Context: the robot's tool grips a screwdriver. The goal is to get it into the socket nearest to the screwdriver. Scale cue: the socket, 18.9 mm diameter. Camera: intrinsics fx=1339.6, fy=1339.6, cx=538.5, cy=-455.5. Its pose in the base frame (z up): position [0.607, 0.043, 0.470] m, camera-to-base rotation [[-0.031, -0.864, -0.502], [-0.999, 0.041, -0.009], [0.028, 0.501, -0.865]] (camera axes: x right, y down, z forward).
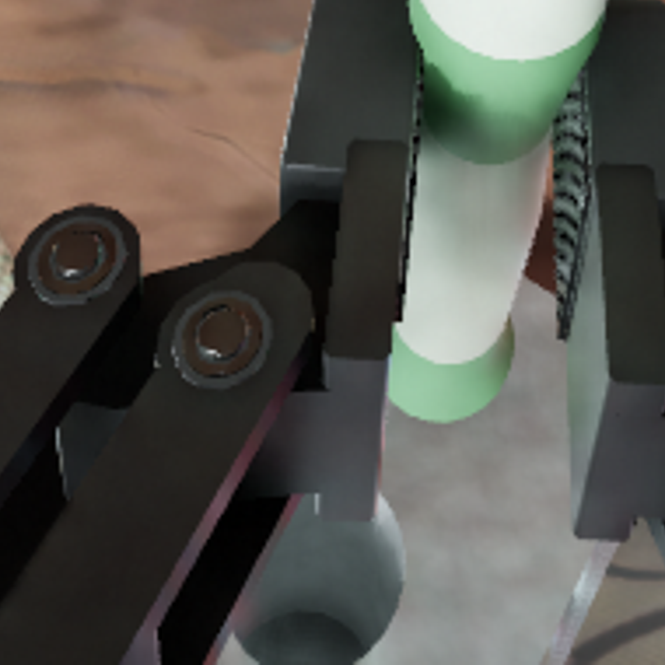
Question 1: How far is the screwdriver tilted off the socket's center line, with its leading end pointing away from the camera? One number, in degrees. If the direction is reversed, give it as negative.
+9
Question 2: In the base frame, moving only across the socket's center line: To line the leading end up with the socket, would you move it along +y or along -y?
+y
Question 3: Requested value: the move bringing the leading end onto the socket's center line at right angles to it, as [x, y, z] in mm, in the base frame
[1.8, 10.4, 11.0]
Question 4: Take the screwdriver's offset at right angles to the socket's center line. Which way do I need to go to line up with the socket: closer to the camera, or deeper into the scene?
Closer to the camera.
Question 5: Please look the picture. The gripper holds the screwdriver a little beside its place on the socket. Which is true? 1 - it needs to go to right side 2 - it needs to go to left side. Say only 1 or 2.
2
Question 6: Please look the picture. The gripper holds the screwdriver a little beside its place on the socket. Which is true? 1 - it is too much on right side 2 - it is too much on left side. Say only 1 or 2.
1
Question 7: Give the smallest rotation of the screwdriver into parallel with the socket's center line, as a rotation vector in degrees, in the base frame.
[2, 9, -1]
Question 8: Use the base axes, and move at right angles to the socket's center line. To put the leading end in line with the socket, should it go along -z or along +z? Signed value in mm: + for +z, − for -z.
+11.0
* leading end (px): (440, 347)
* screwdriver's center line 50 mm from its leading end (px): (488, 98)
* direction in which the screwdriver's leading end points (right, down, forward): [-0.12, 0.77, 0.62]
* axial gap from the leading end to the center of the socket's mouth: 21.7 mm
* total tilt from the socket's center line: 9 deg
